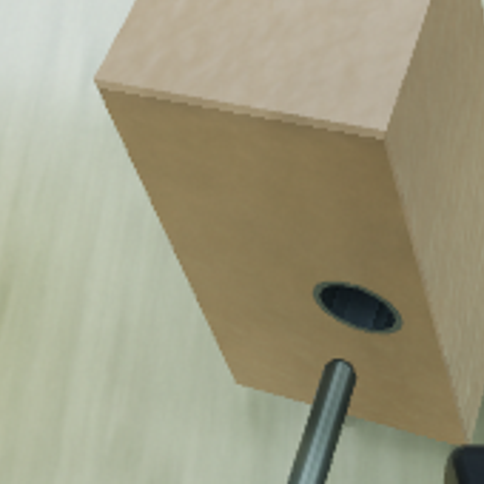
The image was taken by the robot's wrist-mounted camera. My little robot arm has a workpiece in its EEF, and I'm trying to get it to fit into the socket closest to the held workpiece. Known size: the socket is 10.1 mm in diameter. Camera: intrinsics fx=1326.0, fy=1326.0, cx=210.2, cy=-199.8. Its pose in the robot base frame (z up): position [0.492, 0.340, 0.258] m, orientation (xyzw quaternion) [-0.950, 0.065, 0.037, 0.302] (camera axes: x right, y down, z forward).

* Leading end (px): (342,365)
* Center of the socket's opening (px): (357,307)
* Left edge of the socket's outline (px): (319,292)
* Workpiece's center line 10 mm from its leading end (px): (319,441)
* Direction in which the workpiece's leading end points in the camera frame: [0.35, -0.60, 0.72]
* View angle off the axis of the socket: 65 degrees
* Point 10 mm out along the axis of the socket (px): (333,380)

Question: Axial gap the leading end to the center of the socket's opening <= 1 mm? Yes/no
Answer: No
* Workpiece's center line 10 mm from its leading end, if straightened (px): (317,443)
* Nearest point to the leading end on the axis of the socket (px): (338,366)
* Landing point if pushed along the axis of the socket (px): (361,307)

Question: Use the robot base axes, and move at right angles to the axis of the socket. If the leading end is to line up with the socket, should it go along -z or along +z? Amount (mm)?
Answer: -z, 1 mm

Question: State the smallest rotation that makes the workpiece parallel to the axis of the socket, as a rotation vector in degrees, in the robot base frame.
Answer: [4, -2, -1]

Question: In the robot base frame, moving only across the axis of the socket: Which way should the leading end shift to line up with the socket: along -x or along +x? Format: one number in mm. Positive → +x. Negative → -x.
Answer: -1

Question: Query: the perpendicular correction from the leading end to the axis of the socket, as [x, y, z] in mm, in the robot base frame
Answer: [-0.5, 0.1, -0.5]

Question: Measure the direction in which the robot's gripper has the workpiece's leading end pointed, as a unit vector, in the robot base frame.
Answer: [0.41, 0.86, -0.29]

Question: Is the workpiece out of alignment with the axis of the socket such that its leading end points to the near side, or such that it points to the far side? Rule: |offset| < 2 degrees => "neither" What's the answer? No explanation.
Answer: Far side

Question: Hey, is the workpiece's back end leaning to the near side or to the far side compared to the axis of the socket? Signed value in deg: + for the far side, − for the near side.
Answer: -5

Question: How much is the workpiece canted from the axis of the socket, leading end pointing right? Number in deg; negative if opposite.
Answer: -1
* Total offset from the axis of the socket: 1 mm
